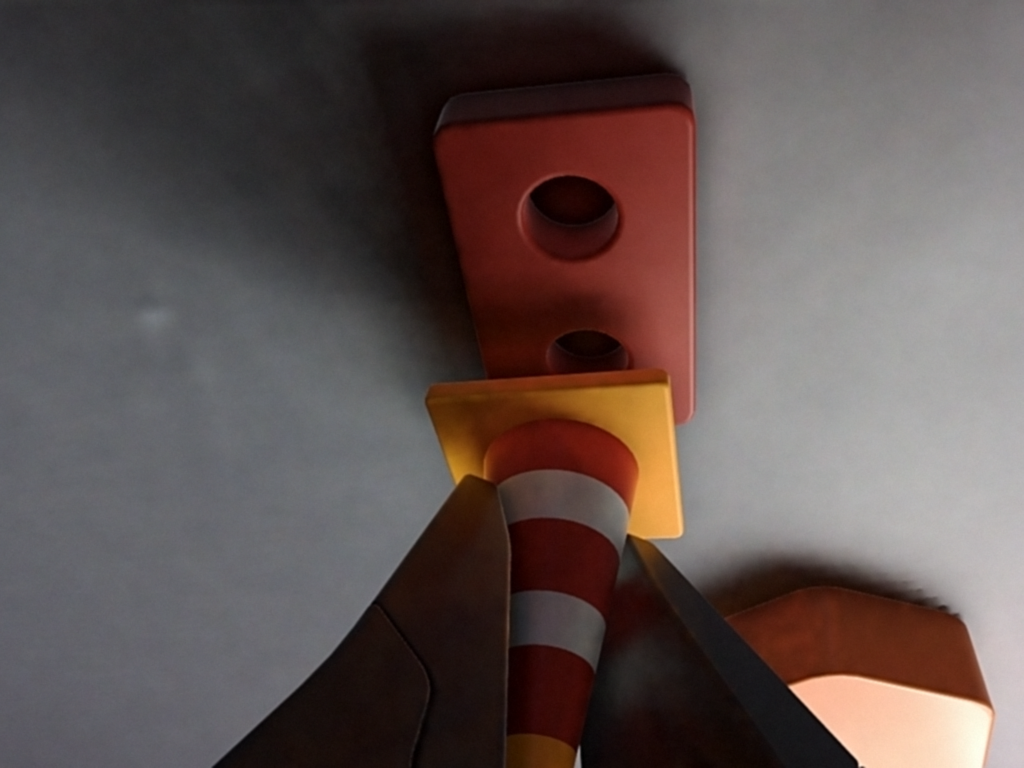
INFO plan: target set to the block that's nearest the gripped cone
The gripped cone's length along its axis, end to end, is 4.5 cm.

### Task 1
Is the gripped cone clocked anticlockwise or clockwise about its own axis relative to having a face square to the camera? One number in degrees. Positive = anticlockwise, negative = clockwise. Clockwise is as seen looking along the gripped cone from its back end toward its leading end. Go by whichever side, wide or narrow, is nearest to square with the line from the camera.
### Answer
12
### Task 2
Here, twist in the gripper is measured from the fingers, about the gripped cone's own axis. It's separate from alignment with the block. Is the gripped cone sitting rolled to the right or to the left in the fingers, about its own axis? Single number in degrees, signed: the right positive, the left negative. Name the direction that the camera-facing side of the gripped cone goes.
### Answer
-35
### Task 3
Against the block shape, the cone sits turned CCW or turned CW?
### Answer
CCW
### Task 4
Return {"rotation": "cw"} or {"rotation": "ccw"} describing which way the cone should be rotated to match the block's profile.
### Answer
{"rotation": "cw"}
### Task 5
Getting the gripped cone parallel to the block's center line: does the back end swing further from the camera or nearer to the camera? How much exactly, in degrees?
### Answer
1° further
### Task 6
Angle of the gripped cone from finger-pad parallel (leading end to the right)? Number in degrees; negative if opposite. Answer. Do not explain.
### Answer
0
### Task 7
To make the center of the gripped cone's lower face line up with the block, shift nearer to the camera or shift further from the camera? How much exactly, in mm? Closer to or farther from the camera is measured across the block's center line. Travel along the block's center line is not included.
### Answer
21.2 mm nearer
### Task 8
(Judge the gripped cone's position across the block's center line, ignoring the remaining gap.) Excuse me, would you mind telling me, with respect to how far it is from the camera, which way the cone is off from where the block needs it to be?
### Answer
Too far from the camera
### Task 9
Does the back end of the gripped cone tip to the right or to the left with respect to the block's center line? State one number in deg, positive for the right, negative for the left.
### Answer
0
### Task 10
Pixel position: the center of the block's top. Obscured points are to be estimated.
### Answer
(580, 297)
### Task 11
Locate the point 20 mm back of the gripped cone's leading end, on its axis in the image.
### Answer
(549, 596)
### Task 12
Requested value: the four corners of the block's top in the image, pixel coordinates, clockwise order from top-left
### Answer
(424, 129), (695, 100), (699, 425), (500, 432)
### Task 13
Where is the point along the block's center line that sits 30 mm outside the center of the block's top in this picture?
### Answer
(563, 513)
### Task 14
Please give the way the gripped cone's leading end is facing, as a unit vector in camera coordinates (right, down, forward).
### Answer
[0.11, -0.68, 0.72]
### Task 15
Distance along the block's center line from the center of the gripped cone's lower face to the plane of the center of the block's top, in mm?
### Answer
5.2 mm
